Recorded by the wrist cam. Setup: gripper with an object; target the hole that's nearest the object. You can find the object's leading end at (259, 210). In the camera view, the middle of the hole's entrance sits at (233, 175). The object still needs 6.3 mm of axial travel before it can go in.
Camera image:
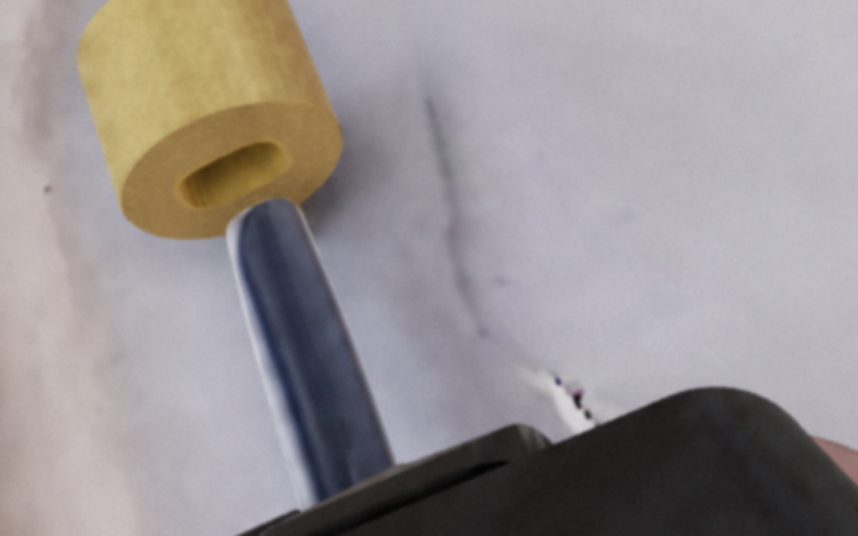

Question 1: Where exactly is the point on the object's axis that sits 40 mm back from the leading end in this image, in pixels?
(328, 422)

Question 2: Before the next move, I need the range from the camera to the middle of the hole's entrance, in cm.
18.3 cm

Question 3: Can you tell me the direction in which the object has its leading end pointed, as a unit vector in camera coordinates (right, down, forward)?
[-0.25, -0.76, 0.59]

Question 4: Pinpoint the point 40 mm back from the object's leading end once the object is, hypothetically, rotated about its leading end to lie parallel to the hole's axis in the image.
(343, 440)

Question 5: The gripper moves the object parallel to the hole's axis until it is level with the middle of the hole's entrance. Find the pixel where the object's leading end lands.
(247, 178)

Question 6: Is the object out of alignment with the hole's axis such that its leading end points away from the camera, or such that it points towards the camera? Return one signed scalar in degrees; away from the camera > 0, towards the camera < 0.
+11

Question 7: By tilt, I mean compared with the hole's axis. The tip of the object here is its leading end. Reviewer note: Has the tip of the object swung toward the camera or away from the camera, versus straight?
The tip has swung 11° away from the camera.

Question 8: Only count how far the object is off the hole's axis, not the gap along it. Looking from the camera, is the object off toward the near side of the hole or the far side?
Far side

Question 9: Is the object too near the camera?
No

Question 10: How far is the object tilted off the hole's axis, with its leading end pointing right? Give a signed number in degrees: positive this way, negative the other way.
+1

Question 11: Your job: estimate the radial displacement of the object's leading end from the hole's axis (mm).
3.1 mm
